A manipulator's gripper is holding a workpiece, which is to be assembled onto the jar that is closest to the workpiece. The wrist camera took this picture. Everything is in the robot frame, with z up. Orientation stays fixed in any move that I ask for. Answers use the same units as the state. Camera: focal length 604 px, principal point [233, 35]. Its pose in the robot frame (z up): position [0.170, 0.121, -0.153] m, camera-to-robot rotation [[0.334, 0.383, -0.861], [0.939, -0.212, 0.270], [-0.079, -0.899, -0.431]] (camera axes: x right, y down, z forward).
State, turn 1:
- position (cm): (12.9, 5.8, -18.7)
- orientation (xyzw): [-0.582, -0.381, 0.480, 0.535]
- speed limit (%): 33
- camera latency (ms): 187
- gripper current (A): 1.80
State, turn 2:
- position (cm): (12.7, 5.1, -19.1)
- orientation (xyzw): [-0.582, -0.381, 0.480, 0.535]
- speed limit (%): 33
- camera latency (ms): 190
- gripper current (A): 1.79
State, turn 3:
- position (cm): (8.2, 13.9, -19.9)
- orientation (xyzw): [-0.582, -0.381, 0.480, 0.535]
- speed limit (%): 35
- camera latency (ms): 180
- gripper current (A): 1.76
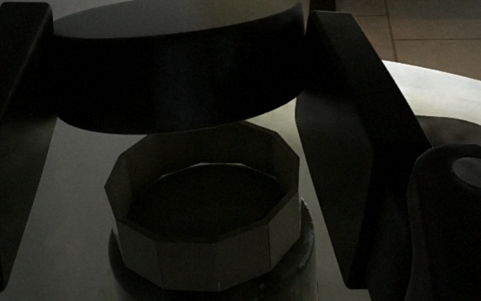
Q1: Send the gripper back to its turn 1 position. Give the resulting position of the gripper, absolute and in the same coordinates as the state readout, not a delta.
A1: (12.9, 5.8, -18.7)
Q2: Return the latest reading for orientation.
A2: [-0.582, -0.381, 0.480, 0.535]
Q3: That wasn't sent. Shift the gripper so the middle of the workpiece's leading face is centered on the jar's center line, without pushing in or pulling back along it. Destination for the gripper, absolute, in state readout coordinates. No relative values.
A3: (7.9, 14.1, -19.9)
